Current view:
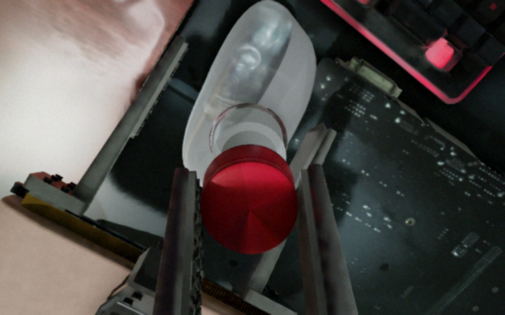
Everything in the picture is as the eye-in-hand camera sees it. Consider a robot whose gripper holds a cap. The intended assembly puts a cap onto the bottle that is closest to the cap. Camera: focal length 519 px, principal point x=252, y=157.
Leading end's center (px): x=248, y=188
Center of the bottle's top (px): x=249, y=157
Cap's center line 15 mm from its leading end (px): x=249, y=206
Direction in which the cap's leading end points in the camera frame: [-0.02, -0.30, 0.95]
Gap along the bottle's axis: 7 mm
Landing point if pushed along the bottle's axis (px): x=248, y=180
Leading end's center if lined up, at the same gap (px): x=249, y=165
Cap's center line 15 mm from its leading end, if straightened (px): x=249, y=208
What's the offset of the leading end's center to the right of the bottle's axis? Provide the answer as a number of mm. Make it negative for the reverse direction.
0
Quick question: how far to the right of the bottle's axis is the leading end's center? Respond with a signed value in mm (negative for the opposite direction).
0
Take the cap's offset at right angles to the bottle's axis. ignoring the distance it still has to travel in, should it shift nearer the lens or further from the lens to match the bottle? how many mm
nearer the lens, 8 mm
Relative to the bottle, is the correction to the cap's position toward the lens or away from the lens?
Toward the lens
